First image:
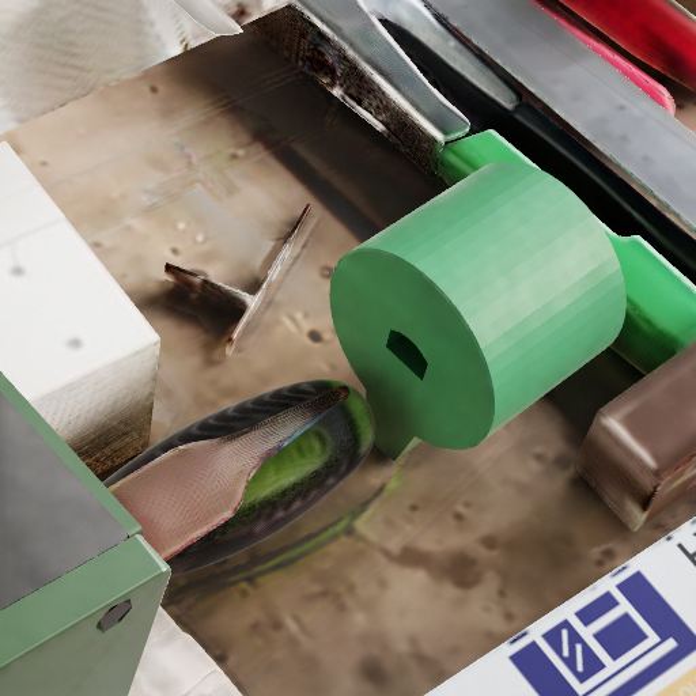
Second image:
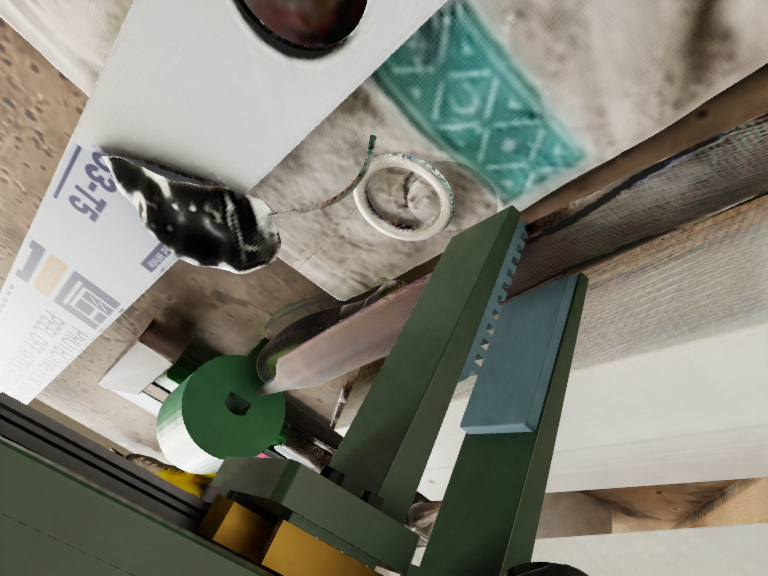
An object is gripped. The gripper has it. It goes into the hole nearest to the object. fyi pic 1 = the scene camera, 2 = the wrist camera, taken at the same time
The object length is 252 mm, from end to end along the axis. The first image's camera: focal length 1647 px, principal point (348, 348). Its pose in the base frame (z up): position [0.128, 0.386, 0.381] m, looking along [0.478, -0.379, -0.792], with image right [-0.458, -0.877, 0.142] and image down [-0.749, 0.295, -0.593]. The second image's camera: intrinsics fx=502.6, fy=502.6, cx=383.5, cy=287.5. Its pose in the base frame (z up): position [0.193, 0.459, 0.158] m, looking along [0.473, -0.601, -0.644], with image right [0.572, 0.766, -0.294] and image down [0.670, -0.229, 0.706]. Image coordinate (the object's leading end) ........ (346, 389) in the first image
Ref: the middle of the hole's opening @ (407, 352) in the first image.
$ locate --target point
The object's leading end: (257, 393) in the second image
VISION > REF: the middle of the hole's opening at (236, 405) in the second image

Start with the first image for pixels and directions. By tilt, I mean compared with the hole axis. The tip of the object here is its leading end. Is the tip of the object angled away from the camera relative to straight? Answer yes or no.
yes
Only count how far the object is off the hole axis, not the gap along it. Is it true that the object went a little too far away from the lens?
Yes
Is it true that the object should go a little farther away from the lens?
No
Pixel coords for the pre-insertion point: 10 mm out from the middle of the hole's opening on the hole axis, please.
(379, 371)
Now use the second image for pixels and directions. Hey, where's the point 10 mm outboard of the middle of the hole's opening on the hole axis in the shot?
(243, 400)
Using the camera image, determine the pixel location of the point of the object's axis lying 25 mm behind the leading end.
(276, 385)
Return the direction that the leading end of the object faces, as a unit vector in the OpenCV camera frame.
[-0.57, 0.33, 0.75]
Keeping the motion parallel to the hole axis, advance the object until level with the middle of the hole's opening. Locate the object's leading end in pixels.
(244, 401)
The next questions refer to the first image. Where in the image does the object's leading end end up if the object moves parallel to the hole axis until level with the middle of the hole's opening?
(397, 354)
